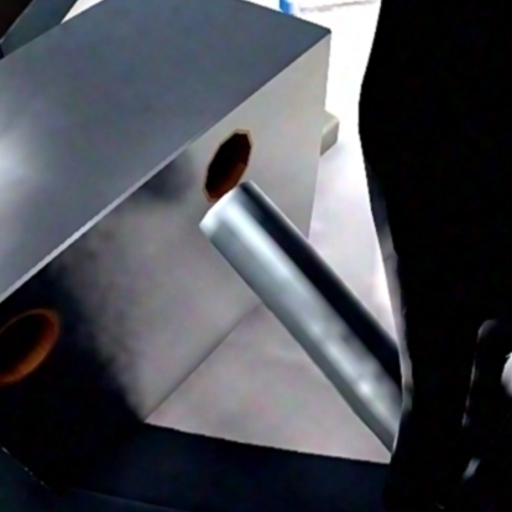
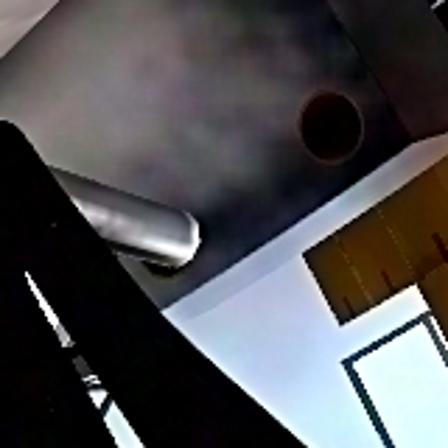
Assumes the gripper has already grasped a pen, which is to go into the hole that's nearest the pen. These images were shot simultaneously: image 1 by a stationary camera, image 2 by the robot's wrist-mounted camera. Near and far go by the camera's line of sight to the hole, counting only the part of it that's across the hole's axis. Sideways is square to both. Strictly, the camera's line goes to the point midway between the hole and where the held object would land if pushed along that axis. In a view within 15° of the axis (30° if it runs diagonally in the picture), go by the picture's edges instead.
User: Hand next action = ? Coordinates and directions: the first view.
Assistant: Tilt the pen's tail end 17° up in the image and 11° towards the camera, pivoting on its leading end. Move the pen 5.0 mm up in the image and 5.5 mm away from the camera. Then push it straight in.
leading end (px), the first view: (225,205)
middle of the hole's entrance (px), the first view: (228,166)
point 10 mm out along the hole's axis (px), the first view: (285,197)
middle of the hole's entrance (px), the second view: (162,247)
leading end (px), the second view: (176,239)
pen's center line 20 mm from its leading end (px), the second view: (95,215)
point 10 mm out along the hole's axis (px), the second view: (126,257)
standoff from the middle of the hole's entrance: 5.3 mm
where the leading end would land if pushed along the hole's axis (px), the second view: (195,233)
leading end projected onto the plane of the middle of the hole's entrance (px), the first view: (195,188)
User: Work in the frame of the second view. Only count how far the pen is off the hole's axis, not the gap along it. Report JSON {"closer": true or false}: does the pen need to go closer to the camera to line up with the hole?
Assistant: {"closer": false}
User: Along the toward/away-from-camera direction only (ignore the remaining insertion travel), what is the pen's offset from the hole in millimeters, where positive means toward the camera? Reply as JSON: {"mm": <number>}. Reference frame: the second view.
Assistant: {"mm": 7.4}
